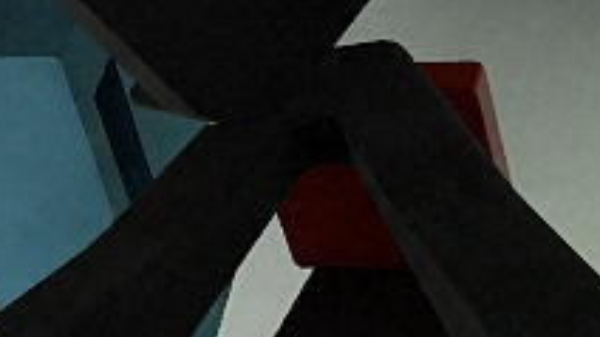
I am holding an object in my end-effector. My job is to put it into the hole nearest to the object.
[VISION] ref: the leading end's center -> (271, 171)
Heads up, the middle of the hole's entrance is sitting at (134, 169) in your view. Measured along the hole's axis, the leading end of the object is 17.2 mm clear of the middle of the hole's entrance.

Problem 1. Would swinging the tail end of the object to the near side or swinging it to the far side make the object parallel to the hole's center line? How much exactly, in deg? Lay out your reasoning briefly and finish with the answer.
If it were straight, the object would be seen about 73° from end-on
It's seen about 68° from end-on
Its tail end leans 73 - 68 = 5° to the near side, so its leading end points to the far side
Answer: Far side, 5°
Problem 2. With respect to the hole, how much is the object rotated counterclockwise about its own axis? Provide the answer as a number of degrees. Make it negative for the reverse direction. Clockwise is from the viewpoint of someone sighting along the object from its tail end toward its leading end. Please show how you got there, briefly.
Across its leading end, its midline runs from (240, 79) to (299, 256)
Matched to the hole, that would run from (240, 81) to (299, 254)
So it's rolled about 1° clockwise
Answer: -1
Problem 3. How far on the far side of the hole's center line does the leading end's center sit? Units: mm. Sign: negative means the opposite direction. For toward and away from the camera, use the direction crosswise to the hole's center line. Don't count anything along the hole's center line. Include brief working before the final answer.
Leading end at (271, 171), hole at (134, 169)
Gap along the axis ≈ 17.2 mm
Pushed straight in, it lands at (121, 171)
Its miss has a component of 13.4 px to the near side
Scale that way ≈ 3.28 px/mm
Offset = 13.4 / 3.28 = 4.1 mm
Answer: -4.1
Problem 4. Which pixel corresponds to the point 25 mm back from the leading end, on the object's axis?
(500, 171)
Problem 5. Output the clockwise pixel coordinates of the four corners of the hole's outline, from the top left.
(112, 51), (171, 235), (155, 281), (93, 95)
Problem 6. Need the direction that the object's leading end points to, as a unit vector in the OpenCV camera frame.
[-0.93, 0.05, 0.37]
